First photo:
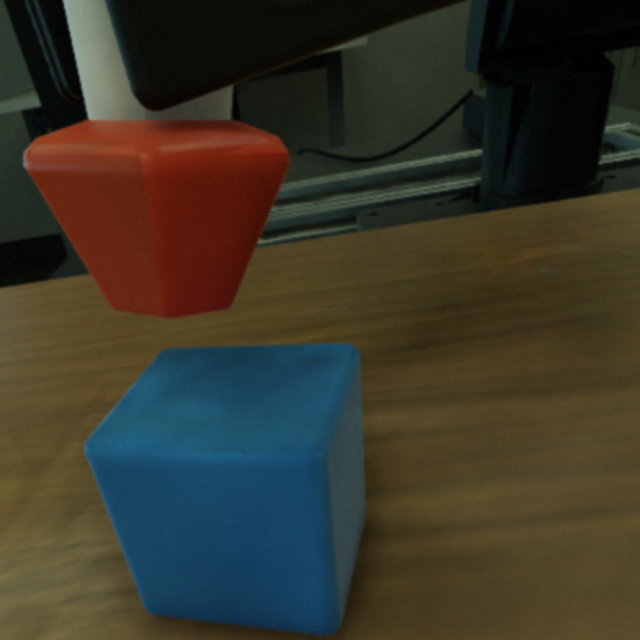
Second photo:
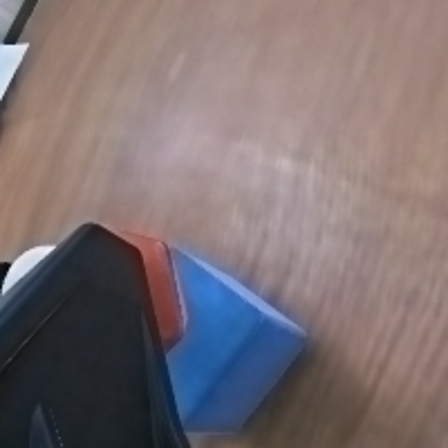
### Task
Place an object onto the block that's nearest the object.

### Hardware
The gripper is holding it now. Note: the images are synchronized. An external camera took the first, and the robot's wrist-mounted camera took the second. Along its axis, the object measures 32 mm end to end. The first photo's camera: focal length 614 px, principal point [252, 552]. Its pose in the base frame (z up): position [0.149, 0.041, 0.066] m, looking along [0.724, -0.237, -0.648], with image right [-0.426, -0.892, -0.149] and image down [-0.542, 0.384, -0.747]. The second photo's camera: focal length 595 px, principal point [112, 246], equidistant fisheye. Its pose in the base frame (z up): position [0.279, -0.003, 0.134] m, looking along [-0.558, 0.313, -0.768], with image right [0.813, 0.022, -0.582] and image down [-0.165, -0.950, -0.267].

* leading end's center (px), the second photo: [152, 307]
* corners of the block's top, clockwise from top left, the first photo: [160, 344], [361, 337], [321, 450], [71, 444]
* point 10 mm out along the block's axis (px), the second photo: [142, 328]

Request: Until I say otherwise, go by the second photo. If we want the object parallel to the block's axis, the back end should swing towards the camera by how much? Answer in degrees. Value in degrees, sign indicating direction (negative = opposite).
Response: -5
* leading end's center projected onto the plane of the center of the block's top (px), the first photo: [193, 388]
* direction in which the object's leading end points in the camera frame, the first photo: [0.00, 0.82, 0.58]
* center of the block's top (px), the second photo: [169, 336]
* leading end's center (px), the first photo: [173, 302]
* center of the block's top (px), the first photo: [226, 387]
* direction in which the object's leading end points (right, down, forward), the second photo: [0.56, 0.10, 0.82]
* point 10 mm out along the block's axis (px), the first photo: [211, 309]
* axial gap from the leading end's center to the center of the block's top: 11 mm
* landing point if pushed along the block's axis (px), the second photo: [181, 317]
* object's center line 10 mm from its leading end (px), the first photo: [166, 207]
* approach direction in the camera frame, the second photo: [0.58, 0.27, 0.77]
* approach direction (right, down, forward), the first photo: [0.15, 0.75, 0.65]
